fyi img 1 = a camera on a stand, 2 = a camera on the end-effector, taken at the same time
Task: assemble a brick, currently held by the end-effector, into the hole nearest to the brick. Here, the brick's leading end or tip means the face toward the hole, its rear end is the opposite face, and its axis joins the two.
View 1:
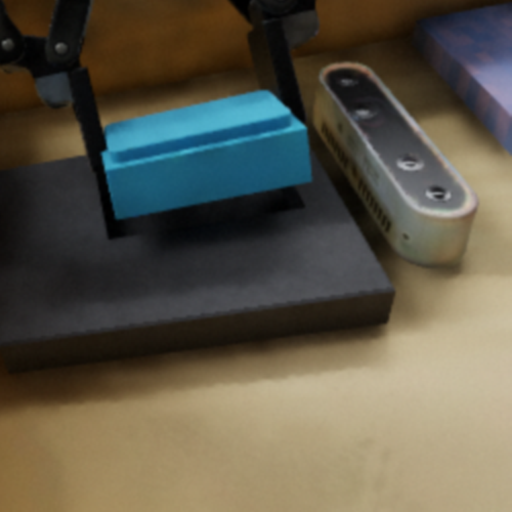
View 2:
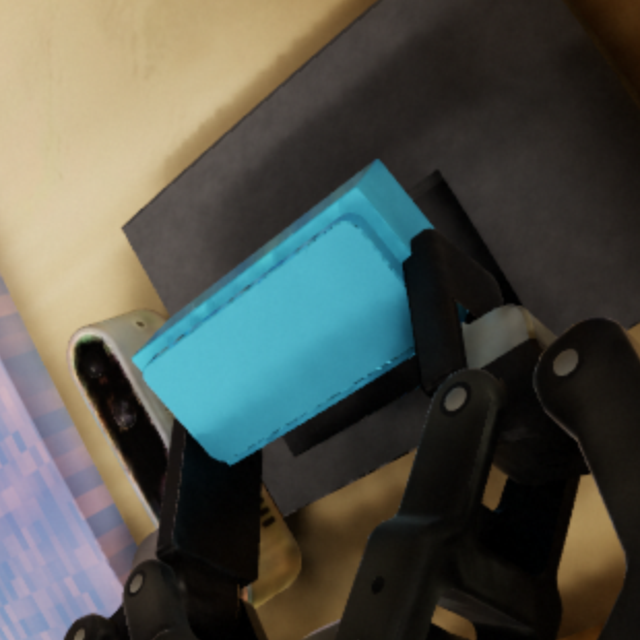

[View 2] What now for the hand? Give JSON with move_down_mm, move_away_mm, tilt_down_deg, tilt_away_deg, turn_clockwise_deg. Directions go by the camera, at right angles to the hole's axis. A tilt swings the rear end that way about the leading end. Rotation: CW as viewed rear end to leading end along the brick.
{"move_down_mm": 8.3, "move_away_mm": -3.2, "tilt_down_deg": -18, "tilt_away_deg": 6, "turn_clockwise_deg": 0}

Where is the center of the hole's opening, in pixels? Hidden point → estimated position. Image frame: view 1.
(192, 188)

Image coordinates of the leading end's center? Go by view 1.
(201, 181)

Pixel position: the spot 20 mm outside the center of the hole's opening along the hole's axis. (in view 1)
(190, 148)

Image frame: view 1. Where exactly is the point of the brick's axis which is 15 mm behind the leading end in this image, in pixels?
(194, 142)

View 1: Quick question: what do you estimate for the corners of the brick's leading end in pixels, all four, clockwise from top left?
(107, 180), (279, 145), (312, 181), (116, 220)

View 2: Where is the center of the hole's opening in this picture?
(362, 324)

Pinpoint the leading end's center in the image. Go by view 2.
(311, 302)

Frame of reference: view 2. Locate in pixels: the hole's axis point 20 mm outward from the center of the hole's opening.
(318, 342)

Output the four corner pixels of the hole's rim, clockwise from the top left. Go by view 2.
(219, 327), (437, 168), (531, 319), (294, 457)

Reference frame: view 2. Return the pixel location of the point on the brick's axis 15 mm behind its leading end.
(291, 333)

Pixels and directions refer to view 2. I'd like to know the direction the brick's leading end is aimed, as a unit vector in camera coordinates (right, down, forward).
[0.35, -0.40, 0.85]

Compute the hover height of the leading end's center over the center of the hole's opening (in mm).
11.7

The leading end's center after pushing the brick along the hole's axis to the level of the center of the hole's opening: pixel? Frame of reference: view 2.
(337, 294)

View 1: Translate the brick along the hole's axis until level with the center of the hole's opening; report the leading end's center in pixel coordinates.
(202, 204)

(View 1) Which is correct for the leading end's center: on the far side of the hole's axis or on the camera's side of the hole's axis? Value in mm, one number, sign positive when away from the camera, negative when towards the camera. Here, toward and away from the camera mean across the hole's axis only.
-8.3

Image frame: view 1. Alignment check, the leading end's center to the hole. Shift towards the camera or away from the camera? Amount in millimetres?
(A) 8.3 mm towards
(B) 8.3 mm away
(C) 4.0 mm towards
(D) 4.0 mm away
B
